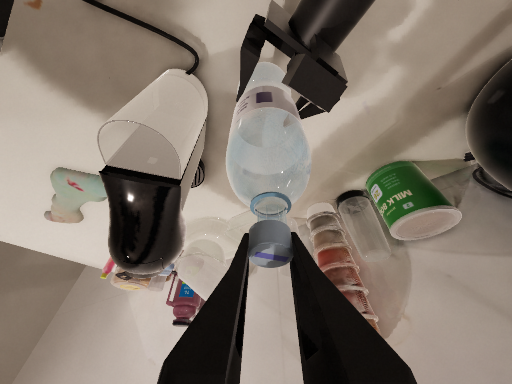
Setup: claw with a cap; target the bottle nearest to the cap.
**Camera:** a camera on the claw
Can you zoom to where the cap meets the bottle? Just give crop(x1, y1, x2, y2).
crop(200, 180, 300, 280)
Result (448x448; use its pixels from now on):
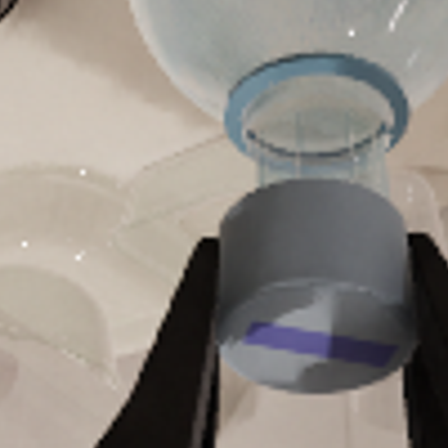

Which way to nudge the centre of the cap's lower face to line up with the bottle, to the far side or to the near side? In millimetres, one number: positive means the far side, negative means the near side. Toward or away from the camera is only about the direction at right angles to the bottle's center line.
5.6

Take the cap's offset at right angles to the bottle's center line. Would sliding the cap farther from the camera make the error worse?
No

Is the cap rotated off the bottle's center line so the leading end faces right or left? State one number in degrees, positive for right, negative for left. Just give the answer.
0.3

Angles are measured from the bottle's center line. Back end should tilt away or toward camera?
away

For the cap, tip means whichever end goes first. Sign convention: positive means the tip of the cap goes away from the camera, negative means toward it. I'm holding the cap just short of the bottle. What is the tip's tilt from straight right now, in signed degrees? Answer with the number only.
7.7
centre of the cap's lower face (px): (311,241)
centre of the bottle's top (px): (322,213)
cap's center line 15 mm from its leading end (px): (315,330)
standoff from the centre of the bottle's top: 8.4 mm
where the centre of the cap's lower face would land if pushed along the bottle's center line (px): (309,194)
